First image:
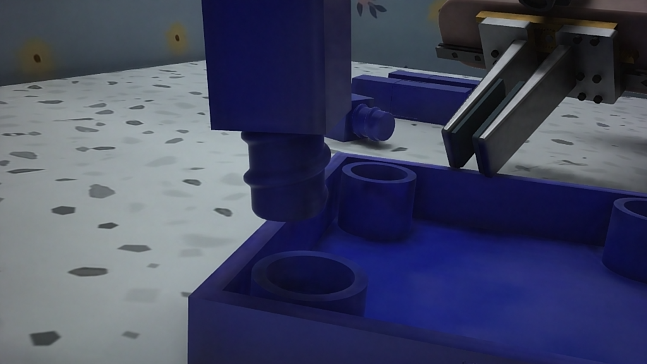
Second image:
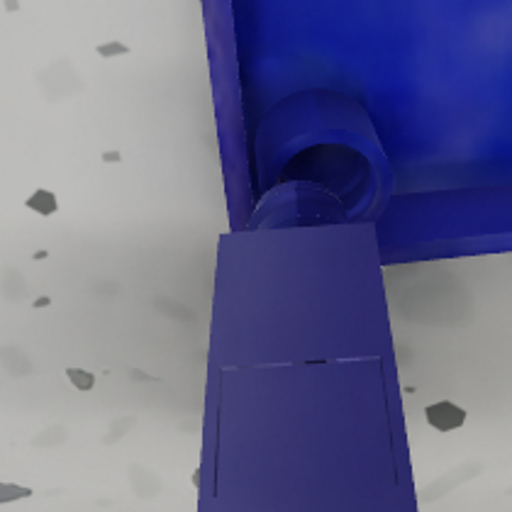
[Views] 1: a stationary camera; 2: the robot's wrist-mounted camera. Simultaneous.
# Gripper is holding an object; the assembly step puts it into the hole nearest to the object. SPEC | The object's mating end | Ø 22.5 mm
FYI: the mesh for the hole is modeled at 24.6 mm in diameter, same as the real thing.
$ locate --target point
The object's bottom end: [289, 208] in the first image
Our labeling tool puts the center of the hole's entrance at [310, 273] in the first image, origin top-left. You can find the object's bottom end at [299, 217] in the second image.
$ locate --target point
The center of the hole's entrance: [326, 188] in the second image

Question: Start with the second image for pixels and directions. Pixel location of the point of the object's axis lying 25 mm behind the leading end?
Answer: [302, 286]
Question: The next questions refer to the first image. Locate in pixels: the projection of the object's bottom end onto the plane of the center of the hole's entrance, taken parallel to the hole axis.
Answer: [285, 264]
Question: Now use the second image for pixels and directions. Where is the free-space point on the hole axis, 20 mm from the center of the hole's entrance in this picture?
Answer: [337, 231]
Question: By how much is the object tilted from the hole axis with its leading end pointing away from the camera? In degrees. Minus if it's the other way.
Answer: -2
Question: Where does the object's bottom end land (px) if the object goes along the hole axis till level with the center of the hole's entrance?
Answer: [292, 181]
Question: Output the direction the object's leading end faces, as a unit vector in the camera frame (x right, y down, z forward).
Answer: [-0.07, -0.68, 0.73]
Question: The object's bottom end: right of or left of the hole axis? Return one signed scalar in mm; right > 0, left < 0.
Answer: -8
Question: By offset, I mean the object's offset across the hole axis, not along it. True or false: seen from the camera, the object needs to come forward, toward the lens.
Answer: False
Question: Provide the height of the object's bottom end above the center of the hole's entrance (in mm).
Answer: 17 mm
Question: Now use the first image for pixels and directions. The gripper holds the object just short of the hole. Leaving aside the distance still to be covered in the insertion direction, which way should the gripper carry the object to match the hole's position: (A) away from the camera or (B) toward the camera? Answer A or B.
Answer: B
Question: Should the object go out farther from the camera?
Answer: No
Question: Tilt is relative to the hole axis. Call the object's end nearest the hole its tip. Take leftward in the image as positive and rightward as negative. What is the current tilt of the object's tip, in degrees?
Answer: -5°
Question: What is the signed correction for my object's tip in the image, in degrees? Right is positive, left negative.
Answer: -5°
